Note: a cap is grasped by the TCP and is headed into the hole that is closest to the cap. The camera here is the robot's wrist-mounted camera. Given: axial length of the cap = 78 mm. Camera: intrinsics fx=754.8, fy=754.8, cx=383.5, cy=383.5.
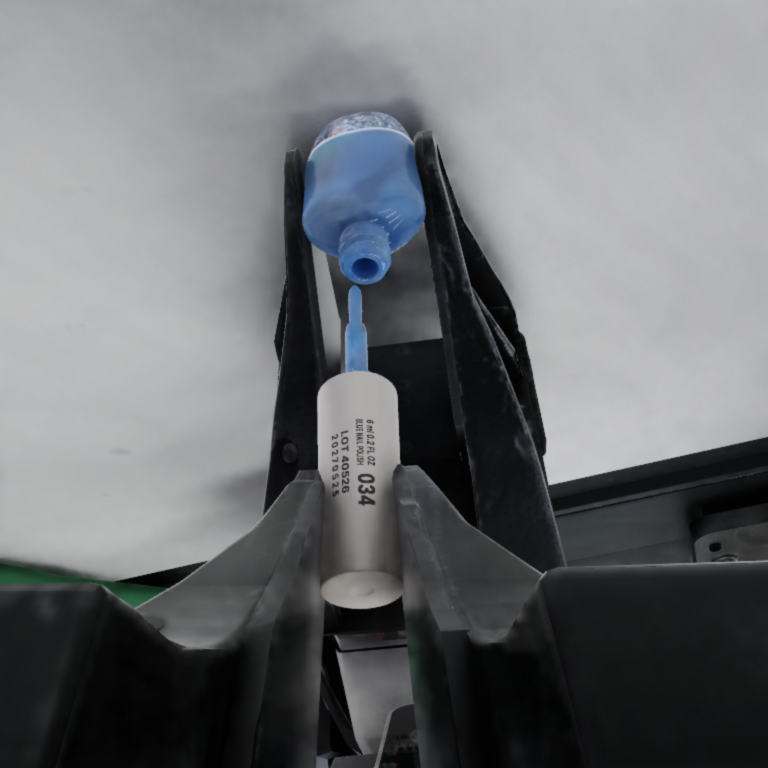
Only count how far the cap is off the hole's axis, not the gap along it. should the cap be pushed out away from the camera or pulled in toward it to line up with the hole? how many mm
pulled in toward the camera, 1.9 mm

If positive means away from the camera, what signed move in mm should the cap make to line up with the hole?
-1.9 mm

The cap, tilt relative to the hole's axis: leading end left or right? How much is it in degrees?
0 deg

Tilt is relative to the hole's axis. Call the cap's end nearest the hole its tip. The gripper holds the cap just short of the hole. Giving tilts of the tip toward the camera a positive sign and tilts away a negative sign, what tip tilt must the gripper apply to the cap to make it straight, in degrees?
+2°

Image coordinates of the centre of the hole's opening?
(365, 268)

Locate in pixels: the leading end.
(354, 287)

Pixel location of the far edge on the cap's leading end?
(355, 291)

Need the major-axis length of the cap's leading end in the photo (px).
12 px

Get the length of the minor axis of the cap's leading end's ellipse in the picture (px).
9 px

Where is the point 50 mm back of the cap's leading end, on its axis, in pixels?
(358, 458)

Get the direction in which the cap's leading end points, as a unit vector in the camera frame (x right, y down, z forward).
[-0.04, -0.75, 0.66]

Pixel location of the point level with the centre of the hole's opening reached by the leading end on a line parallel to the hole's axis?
(354, 275)
